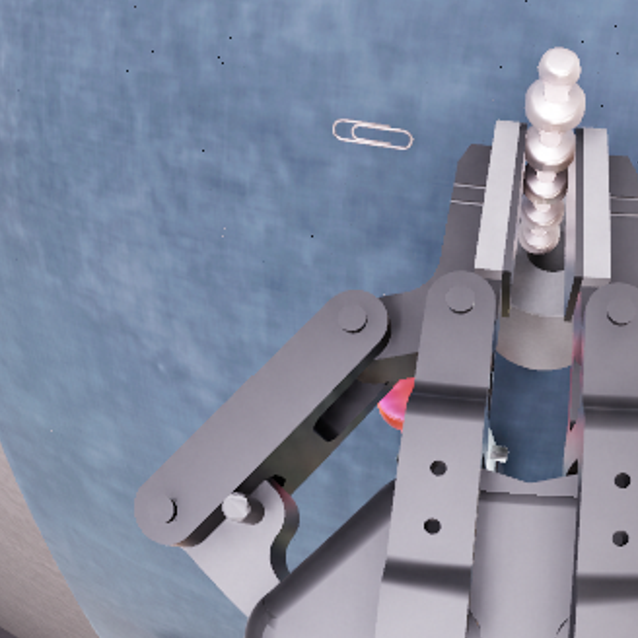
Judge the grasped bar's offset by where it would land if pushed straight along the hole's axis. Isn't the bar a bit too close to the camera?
No
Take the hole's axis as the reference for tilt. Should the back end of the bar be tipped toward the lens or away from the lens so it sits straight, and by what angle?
Away from the lens, 12°
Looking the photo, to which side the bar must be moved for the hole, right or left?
Right
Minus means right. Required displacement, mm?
-4.2 mm
